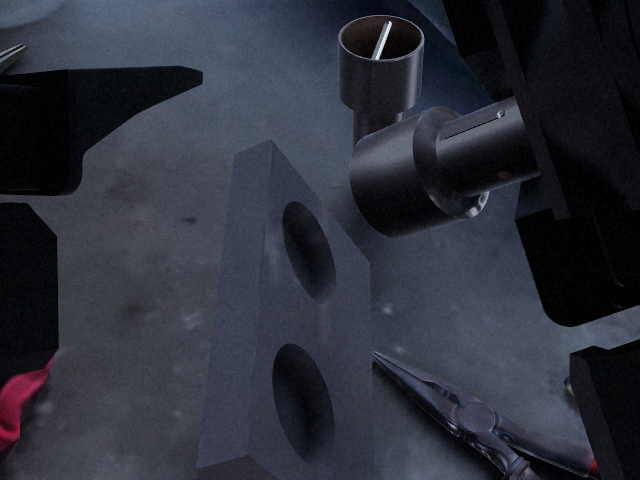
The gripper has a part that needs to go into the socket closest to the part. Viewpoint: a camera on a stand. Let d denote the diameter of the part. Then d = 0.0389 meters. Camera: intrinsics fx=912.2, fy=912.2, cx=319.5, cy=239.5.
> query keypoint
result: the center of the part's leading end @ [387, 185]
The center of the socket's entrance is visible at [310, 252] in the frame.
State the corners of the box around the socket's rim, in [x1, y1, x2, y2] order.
[282, 201, 336, 304]

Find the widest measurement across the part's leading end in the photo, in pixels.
109

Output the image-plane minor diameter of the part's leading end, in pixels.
72

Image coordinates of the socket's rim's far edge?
[328, 244]

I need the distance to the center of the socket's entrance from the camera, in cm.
34.1 cm

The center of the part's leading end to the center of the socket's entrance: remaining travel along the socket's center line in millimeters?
37.4 mm

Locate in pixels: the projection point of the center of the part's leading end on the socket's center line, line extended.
[400, 220]

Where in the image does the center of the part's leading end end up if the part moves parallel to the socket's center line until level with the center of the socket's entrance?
[297, 219]

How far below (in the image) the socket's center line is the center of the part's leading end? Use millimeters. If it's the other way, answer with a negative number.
-13.1

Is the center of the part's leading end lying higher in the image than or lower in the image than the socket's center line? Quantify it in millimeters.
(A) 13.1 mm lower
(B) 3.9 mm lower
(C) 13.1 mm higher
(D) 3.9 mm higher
C

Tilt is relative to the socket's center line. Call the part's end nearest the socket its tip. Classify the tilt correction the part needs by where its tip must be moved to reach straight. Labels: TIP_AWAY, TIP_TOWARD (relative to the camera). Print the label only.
TIP_TOWARD
